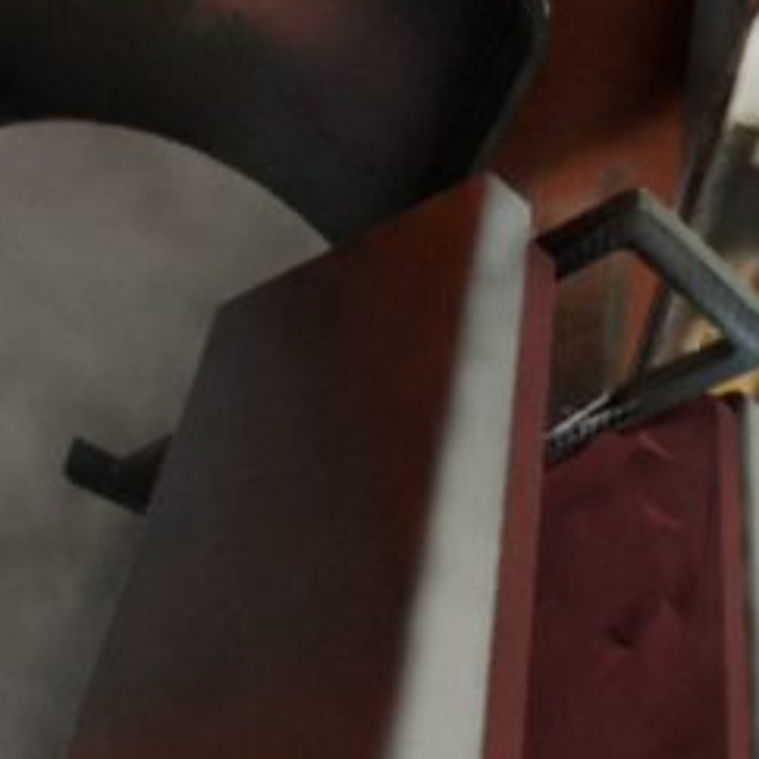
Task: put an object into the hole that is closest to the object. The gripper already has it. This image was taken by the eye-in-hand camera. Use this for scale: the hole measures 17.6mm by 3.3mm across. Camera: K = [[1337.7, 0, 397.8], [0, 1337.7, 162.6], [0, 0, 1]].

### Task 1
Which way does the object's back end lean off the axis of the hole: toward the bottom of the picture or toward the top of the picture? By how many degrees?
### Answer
up, 1°
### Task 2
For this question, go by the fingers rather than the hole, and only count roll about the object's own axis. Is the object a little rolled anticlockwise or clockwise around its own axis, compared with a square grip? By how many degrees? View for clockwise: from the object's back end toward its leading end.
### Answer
0°
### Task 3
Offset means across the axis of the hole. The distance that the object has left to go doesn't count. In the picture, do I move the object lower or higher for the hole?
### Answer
Move it higher in the picture.
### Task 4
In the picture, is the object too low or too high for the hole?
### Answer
It's too low in the picture.
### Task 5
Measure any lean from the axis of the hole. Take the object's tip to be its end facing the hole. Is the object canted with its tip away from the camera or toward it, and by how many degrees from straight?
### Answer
Tip toward the camera, 7°
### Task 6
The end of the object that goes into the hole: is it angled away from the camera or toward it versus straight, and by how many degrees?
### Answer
Toward the camera, 7°
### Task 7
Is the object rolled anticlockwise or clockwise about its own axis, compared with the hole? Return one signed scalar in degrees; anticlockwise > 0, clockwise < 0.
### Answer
-1
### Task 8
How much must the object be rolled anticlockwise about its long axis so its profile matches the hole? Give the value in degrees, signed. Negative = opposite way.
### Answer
1
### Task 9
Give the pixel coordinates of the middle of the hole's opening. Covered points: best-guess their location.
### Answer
(168, 505)
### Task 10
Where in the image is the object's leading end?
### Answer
(193, 524)
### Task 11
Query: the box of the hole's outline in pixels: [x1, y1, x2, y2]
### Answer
[63, 440, 265, 563]
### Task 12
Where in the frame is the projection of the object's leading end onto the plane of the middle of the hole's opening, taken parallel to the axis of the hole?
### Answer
(176, 531)
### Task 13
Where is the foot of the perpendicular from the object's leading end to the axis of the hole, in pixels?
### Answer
(185, 497)
